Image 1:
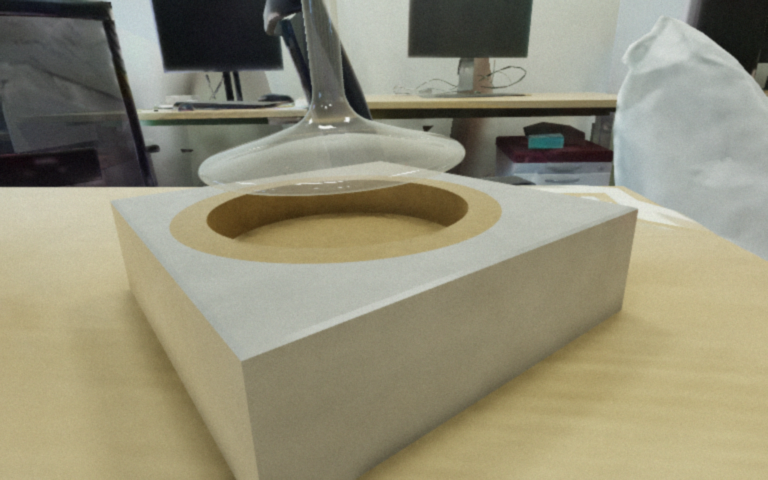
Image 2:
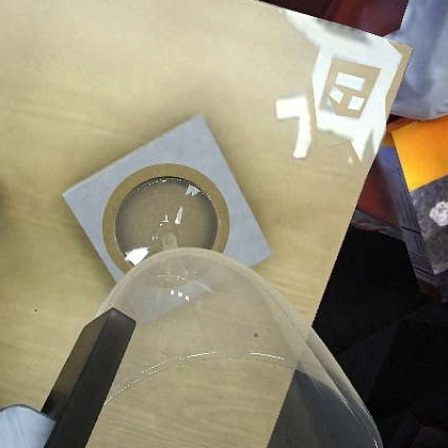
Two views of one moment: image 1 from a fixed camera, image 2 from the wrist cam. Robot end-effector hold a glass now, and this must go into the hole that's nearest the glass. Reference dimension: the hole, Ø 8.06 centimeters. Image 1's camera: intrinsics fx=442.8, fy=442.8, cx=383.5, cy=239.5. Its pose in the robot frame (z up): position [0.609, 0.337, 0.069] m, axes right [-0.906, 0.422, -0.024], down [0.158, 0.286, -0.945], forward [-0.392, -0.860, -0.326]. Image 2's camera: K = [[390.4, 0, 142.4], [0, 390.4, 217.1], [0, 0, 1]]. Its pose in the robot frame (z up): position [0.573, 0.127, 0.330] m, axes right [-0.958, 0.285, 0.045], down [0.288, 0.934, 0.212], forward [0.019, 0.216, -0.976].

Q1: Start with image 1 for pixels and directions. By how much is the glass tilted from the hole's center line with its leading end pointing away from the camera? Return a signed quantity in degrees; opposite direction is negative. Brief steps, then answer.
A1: If it were straight, the glass would be seen about 82° from end-on
It's seen about 78° from end-on
Its rear end leans 82 - 78 = 4° toward the camera, so its leading end points away from the camera
Answer: 4
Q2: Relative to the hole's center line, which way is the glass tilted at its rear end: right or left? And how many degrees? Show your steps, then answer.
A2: Leading end at (334, 158)
30 mm back along its center line: (324, 54)
If it were straight, that would be at (328, 54)
The difference has a component of 4.1 px left
At about 3.5 px/mm, that's 4.1 / 3.5 = 1.2 mm
Its rear end leans asin(1.2 / 30) = 2° that way, so its leading end points right
Answer: Left, 2°
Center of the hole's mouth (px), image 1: (340, 204)
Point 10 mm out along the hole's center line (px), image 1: (338, 173)
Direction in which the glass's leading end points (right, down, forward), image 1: [0.06, 0.92, 0.39]
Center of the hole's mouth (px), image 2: (166, 227)
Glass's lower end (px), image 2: (167, 231)
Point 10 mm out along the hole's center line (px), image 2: (167, 230)
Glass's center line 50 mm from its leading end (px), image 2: (172, 255)
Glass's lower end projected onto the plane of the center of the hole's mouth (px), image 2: (165, 226)
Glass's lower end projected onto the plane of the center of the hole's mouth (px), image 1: (337, 204)
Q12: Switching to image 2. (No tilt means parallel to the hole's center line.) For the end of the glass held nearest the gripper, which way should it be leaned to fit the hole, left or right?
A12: right
